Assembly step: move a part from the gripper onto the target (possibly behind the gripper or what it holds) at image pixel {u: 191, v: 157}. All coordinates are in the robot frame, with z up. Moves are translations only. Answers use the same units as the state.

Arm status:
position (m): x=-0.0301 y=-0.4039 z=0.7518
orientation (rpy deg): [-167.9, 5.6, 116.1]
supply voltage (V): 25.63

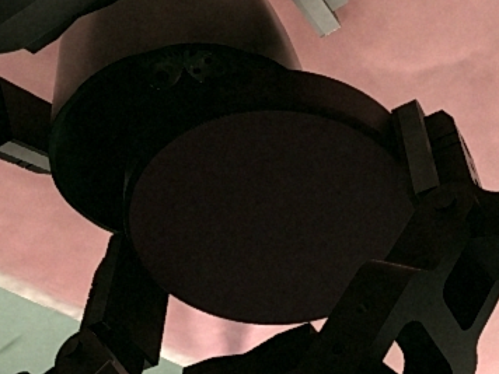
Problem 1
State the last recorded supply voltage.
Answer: 25.63 V
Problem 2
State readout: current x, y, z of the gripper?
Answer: x=-0.0301 y=-0.4039 z=0.7518
